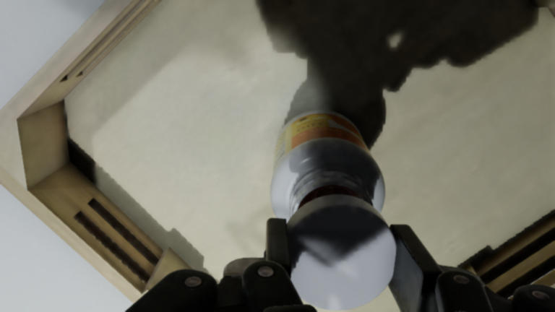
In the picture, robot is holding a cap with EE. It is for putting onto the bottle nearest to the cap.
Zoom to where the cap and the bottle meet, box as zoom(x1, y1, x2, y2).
zoom(200, 60, 440, 300)
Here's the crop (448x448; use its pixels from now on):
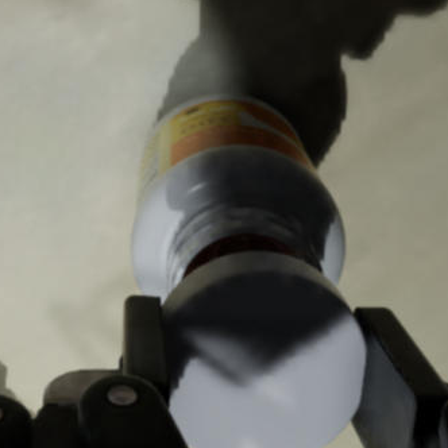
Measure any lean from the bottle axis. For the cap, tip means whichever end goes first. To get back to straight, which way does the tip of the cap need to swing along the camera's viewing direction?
Toward the camera
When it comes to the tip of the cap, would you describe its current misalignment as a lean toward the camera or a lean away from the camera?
Away
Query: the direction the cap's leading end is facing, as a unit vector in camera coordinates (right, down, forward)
[-0.02, -0.25, 0.97]
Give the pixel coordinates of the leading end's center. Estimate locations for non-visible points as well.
[252, 347]
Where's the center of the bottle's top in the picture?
[246, 296]
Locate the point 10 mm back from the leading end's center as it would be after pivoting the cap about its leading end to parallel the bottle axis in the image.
[257, 374]
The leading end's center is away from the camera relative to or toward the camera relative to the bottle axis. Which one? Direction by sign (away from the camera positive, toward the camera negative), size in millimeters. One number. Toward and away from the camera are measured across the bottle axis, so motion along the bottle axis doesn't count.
-4.1
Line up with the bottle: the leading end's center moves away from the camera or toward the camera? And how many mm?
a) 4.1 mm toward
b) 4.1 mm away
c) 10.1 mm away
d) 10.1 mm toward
b
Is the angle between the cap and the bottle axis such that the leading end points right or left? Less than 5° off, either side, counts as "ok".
ok
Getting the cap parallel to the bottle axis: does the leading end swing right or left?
right
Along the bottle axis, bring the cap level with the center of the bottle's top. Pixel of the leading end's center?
[240, 281]
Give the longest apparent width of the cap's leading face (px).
206 px
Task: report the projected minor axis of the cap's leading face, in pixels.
187 px
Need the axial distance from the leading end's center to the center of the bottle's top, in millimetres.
31.3 mm
